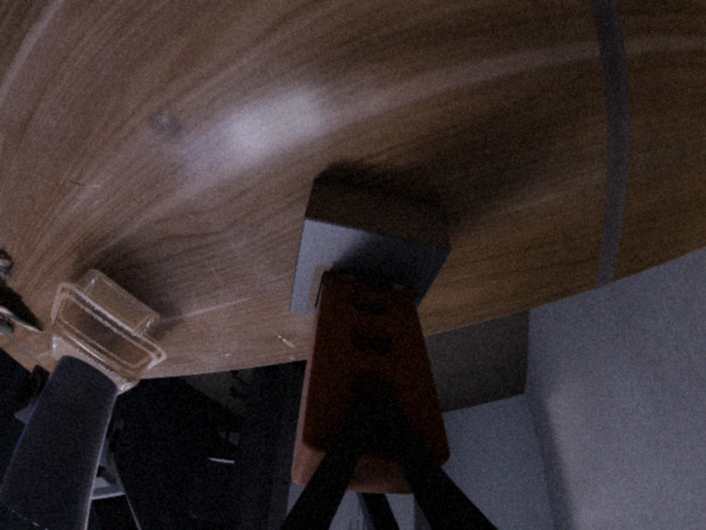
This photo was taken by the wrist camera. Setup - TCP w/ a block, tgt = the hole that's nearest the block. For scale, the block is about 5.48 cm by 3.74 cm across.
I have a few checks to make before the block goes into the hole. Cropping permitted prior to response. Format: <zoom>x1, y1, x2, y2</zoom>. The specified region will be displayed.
<zoom>180, 180, 530, 530</zoom>
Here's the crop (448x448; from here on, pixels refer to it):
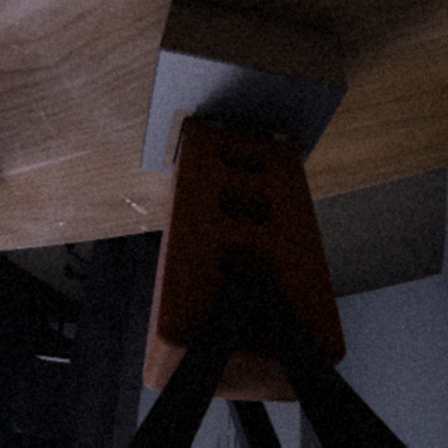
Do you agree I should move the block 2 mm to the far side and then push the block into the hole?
Not yet. Swing the block's back end 14 deg to the far side, pivoting on its leading end. Then make that move, and guide it straight in.
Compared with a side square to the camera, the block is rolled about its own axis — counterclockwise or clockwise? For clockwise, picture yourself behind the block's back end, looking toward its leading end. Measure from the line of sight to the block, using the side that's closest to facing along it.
clockwise
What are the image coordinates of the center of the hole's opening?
(232, 152)
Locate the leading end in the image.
(233, 161)
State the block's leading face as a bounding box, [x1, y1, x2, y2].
[172, 118, 297, 199]
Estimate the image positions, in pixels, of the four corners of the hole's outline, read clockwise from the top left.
(184, 114), (299, 137), (273, 183), (171, 165)
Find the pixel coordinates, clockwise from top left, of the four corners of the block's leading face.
(188, 118), (297, 142), (273, 199), (172, 178)
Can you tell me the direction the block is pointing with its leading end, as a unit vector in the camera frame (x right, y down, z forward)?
[0.00, -0.49, 0.87]
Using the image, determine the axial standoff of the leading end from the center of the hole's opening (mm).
7
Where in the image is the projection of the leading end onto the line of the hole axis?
(232, 163)
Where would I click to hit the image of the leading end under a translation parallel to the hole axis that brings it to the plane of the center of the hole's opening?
(233, 150)
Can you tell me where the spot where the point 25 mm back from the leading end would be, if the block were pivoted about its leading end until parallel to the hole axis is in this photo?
(232, 204)
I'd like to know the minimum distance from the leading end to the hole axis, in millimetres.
2
